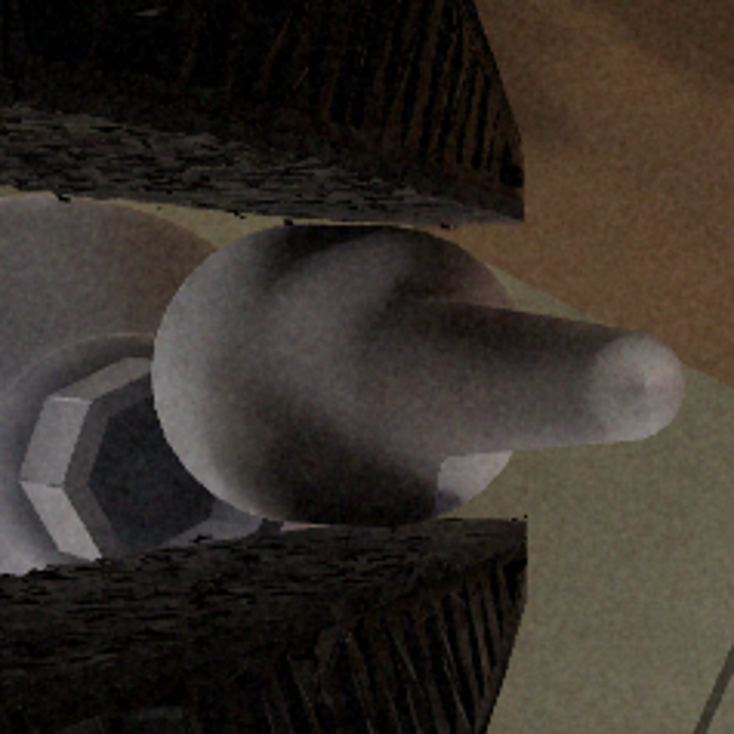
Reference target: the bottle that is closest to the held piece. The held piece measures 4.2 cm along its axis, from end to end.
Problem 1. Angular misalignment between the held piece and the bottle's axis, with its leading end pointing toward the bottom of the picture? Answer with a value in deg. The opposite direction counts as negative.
1
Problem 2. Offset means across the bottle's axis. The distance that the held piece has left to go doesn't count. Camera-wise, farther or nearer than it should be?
Farther
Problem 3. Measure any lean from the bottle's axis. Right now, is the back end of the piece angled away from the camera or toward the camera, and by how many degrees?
Away from the camera, 7 degrees
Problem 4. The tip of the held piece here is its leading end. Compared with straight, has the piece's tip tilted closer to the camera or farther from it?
Closer to the camera.
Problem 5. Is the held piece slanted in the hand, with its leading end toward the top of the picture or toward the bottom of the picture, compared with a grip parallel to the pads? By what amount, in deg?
0 degrees
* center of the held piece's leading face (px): (297, 373)
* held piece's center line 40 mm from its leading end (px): (622, 384)
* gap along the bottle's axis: 5.7 mm
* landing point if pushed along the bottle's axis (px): (270, 371)
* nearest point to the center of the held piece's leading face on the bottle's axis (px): (211, 478)
